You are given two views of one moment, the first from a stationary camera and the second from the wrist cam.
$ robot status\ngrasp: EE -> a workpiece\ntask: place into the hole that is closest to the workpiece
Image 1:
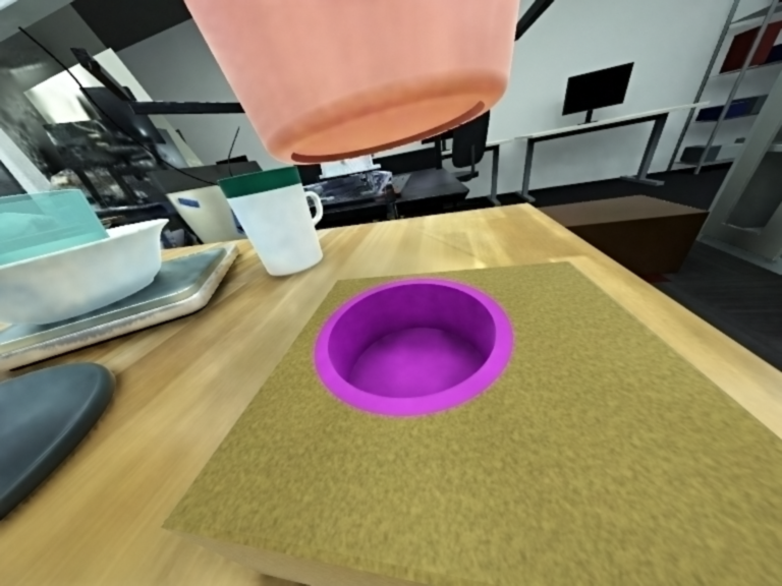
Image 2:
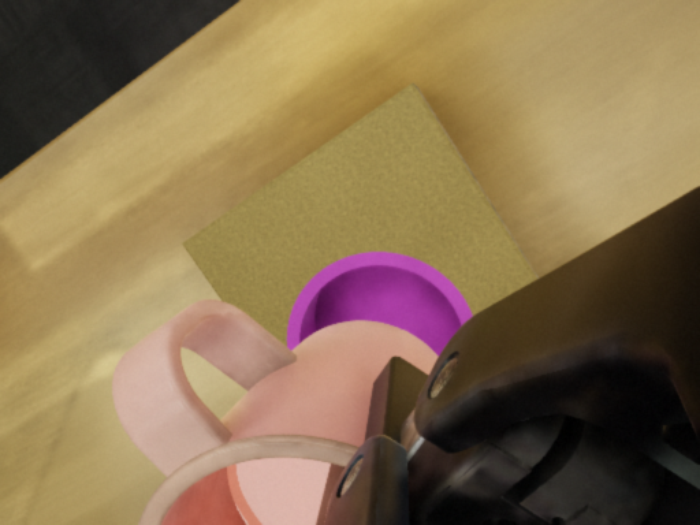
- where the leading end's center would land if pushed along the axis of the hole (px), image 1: (414, 333)
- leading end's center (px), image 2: (367, 400)
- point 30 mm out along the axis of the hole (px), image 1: (394, 244)

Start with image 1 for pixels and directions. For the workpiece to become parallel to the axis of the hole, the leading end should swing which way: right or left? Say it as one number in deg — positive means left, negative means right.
3

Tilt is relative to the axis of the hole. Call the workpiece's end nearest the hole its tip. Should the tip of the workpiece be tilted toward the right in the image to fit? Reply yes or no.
no
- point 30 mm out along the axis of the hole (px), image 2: (370, 379)
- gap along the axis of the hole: 55.5 mm
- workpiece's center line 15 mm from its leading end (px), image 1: (366, 45)

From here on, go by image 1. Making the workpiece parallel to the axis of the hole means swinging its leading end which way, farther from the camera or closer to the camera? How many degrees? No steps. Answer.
farther, 5°
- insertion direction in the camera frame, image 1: [0.17, 0.84, 0.51]
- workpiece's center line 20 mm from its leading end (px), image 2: (355, 444)
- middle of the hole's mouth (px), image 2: (380, 345)
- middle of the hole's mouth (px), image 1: (407, 324)
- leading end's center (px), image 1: (384, 138)
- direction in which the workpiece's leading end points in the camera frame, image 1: [0.22, 0.88, 0.43]
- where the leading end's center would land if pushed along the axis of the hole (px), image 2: (387, 332)

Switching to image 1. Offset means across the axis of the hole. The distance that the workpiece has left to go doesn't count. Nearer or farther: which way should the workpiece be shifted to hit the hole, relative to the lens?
Farther
